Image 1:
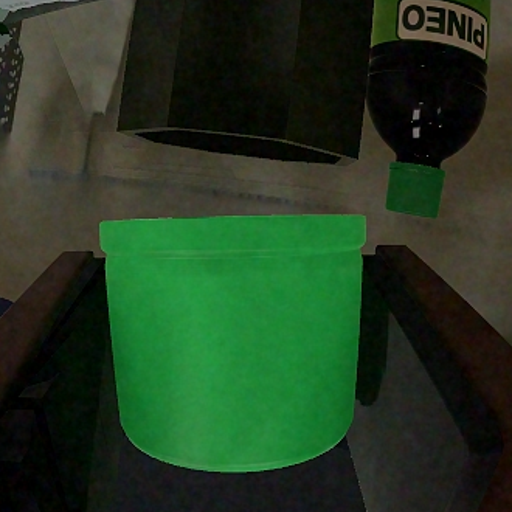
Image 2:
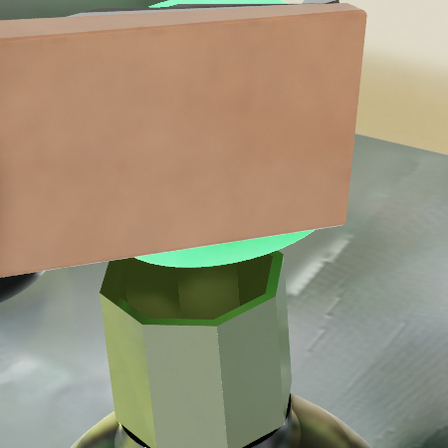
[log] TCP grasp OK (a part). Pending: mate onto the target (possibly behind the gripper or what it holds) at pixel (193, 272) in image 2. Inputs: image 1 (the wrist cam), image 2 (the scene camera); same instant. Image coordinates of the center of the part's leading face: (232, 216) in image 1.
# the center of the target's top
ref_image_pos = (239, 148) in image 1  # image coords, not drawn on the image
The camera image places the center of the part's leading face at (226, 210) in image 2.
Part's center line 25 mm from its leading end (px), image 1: (236, 420)
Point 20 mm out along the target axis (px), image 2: (181, 141)
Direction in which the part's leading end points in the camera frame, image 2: [0.17, 0.84, 0.51]
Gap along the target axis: 7 mm
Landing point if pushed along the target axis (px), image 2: (230, 257)
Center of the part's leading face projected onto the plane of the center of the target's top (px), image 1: (240, 152)
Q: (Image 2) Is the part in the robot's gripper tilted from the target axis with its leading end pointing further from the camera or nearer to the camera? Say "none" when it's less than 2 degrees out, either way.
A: Nearer
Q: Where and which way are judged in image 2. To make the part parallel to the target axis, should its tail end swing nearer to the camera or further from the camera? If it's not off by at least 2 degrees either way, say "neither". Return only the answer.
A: Nearer
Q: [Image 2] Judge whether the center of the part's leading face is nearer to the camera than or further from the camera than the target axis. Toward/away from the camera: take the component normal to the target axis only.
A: Further
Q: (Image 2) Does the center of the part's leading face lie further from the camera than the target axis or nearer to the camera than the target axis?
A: Further
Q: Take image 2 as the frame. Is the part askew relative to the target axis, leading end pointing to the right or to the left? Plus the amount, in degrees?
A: Right, 7 degrees
